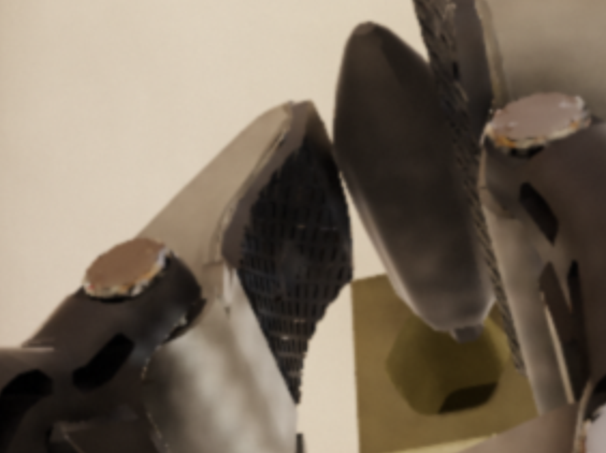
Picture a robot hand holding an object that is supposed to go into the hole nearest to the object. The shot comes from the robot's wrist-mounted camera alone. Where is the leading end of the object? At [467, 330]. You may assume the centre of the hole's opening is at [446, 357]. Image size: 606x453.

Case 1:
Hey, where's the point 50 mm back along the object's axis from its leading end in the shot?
[380, 74]
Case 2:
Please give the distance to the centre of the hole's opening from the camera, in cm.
15.7 cm
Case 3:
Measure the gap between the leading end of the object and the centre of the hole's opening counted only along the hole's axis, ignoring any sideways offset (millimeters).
4.7 mm
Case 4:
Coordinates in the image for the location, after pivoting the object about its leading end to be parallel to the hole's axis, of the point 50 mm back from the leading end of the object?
[381, 127]
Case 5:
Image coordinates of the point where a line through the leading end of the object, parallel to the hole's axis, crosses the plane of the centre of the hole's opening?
[473, 344]
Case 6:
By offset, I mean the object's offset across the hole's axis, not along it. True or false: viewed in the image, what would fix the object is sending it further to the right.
False
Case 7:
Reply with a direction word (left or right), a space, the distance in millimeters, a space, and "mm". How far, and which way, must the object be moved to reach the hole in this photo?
left 4.9 mm
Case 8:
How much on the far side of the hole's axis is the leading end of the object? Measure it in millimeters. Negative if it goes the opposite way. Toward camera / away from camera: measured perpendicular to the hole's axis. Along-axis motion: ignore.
0.2
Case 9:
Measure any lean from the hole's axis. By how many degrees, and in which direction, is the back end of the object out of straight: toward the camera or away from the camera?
11°, away from the camera
